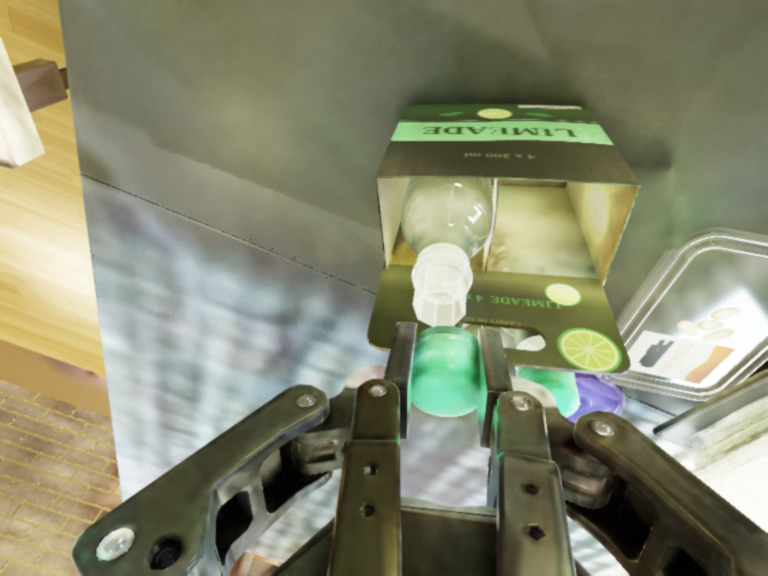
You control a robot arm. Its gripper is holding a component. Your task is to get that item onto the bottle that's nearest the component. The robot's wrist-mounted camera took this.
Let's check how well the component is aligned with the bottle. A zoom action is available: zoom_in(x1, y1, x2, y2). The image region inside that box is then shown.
zoom_in(370, 270, 530, 430)
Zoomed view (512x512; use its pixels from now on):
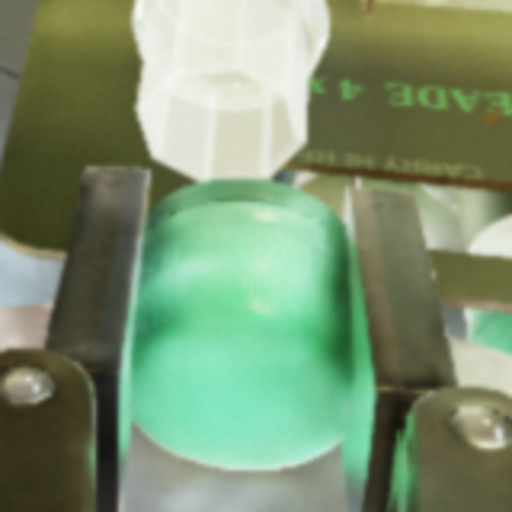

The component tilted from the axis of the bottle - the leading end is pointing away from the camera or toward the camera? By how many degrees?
1.2° away

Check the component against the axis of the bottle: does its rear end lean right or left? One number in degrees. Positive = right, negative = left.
0.5

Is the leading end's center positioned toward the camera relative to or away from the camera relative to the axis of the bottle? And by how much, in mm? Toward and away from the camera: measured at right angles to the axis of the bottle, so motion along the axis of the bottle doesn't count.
5.3 mm away

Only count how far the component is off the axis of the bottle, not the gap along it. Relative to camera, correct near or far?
Near
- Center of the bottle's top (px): (222, 126)
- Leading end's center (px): (243, 255)
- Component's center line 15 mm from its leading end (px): (239, 359)
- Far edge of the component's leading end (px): (238, 327)
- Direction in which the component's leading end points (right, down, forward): [0.15, -0.62, 0.77]
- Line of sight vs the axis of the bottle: 42.8°
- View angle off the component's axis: 47.1°
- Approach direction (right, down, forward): [0.16, -0.64, 0.75]

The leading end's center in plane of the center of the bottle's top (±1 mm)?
No
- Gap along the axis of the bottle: 16.0 mm
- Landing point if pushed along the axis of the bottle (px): (249, 159)
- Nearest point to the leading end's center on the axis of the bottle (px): (214, 221)
